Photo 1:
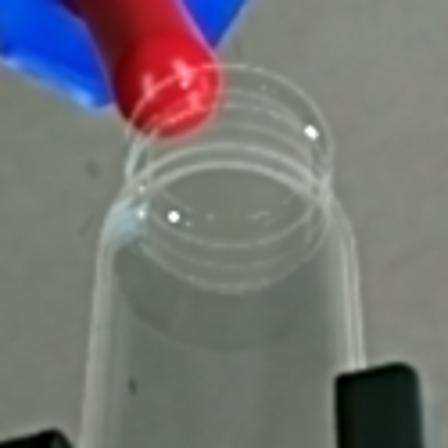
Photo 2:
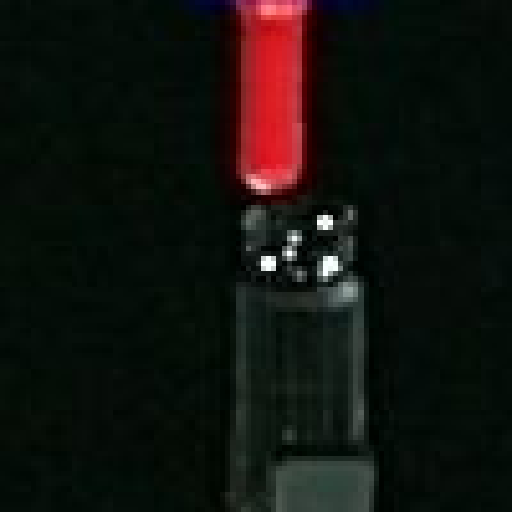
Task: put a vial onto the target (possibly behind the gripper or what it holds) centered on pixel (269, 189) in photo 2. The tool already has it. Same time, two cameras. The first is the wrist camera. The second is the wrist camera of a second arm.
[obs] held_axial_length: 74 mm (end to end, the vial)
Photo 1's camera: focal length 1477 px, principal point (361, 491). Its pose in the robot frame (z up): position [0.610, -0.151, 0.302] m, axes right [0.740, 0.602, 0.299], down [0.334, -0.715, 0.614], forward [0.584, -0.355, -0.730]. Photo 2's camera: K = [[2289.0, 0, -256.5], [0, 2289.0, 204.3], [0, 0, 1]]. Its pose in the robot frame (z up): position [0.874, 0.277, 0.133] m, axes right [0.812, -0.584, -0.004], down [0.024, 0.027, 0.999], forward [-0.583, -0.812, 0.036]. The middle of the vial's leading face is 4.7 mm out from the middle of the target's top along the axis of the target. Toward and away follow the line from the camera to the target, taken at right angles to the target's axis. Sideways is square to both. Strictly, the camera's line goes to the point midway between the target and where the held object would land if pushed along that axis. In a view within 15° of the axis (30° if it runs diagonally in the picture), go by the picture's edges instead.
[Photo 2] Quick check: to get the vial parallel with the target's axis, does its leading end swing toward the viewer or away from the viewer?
Away

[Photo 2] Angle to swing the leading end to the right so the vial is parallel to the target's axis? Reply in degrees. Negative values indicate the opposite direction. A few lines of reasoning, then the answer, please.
Leading end at (298, 211)
50 mm back along its center line: (299, 424)
If it were straight, that would be at (295, 442)
The difference has a component of 4.1 px to the right
At about 4.7 px/mm, that's 4.1 / 4.7 = 0.9 mm
Its rear end leans asin(0.9 / 50) = 1° that way, so its leading end points to the left
So: 1

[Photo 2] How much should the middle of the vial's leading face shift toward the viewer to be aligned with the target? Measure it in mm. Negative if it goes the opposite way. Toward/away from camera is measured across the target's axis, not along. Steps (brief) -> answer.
Photo 2: leading end at (298, 211), target at (269, 189)
Photo 1: leading end at (229, 150), target at (174, 102)
Let g be the gap along the axis, d the offset away from photo 2's camera, and s the offset to the right in photo 2
s ≈ 6.1 mm
In photo 2 it looks 4.8 mm out along the axis: 1.0 g - 0.03 d = 4.8
In photo 1 it looks 3.2 mm across the axis (right is positive): -0.99 d + 0.15 s = 3.2
Solving: g = 4.7 mm, d = -2.3 mm
So: -2.3

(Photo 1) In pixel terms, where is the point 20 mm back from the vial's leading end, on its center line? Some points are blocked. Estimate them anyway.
(228, 265)

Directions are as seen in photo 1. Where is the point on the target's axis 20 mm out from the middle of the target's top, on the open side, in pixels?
(214, 184)

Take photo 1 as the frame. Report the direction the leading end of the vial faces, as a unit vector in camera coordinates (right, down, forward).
[-0.05, -0.75, 0.66]

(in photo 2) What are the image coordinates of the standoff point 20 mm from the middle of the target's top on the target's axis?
(268, 281)

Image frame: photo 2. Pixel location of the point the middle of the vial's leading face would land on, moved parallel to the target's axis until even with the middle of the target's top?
(298, 189)

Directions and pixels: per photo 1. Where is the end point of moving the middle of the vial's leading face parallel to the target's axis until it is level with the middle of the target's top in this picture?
(219, 131)
